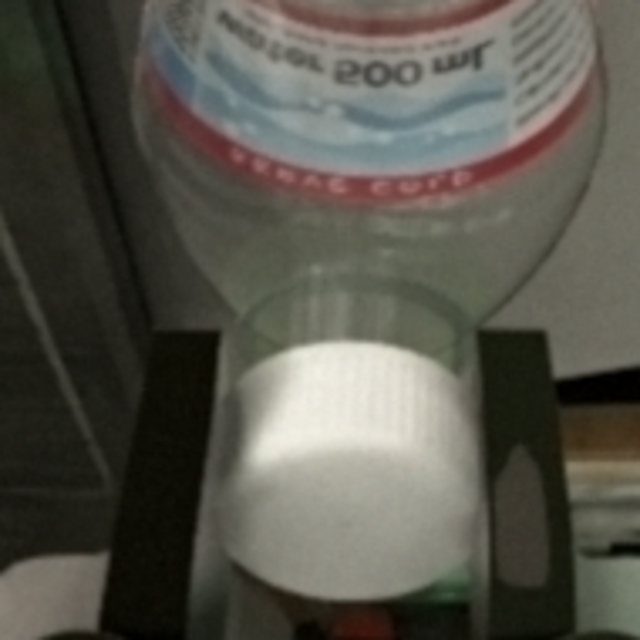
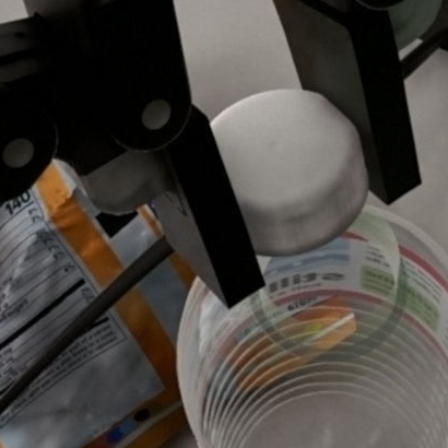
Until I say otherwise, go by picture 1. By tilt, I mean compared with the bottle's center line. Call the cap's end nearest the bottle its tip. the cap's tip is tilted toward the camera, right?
no
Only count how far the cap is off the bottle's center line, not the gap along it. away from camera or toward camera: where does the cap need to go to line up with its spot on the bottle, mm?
away from camera, 11 mm
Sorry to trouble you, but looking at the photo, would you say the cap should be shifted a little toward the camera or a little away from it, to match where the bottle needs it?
away
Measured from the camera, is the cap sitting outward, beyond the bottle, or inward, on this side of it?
Inward
